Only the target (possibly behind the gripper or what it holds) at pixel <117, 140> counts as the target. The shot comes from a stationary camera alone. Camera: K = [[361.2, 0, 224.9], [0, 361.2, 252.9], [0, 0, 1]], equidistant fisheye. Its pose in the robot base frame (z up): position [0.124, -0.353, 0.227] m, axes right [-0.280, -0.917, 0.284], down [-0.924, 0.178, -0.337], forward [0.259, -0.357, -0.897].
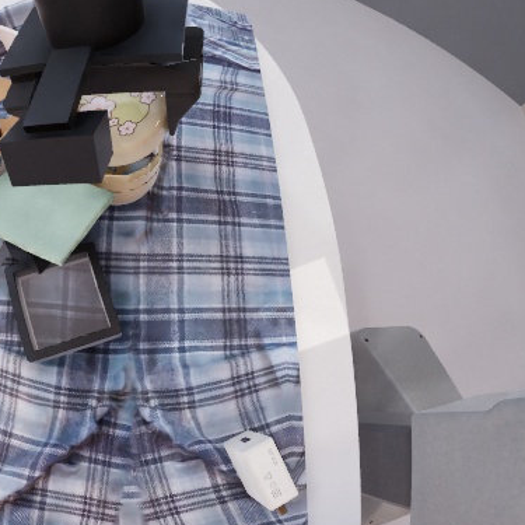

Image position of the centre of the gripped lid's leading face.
[119, 123]
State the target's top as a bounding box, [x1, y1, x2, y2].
[74, 107, 160, 177]
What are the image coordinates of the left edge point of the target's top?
[74, 139]
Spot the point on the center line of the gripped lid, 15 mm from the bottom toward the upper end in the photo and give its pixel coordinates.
[116, 111]
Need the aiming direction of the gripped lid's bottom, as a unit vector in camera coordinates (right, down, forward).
[-0.06, 0.27, 0.96]
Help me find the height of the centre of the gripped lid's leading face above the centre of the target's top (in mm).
13
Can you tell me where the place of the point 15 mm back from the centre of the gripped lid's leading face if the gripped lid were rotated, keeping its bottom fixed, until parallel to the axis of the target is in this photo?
[121, 110]
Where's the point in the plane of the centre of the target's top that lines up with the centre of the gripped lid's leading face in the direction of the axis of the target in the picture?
[119, 133]
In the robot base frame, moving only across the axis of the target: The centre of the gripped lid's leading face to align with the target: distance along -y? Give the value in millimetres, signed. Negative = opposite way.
-2
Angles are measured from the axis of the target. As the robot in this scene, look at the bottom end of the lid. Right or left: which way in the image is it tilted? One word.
right
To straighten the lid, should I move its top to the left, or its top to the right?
Top to the right
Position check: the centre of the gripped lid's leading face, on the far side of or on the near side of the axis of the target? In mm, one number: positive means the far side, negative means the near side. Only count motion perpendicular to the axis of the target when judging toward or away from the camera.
6
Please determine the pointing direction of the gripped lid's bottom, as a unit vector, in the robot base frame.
[0.02, -0.24, -0.97]
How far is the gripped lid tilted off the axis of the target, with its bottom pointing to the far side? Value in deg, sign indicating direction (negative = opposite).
3.8
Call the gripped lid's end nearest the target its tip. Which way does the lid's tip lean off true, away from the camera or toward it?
Away
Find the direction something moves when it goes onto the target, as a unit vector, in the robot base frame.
[0.00, 0.00, -1.00]
